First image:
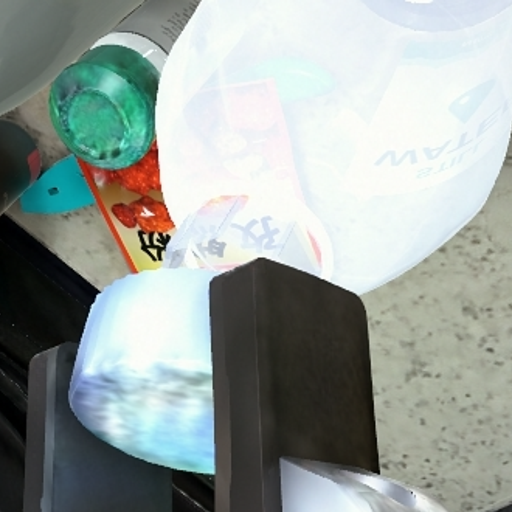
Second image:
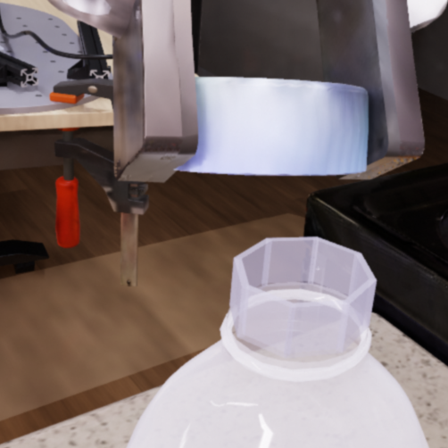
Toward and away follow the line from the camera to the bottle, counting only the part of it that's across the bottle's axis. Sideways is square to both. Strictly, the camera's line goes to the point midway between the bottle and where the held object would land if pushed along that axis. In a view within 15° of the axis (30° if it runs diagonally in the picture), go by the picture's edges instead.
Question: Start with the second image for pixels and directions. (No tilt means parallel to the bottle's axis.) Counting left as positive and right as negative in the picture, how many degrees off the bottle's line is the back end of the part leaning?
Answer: 5°
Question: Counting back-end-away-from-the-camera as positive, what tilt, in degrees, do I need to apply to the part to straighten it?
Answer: -19 degrees
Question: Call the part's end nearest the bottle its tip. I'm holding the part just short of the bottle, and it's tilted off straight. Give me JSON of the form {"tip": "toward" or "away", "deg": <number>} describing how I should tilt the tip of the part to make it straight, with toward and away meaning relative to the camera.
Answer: {"tip": "away", "deg": 19}
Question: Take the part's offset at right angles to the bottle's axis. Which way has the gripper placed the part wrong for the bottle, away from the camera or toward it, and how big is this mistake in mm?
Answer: Toward the camera, 11.4 mm.
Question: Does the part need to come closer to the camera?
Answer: No.
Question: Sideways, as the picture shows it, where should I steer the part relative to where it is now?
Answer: Further right
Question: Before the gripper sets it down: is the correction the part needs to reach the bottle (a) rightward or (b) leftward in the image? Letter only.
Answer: a
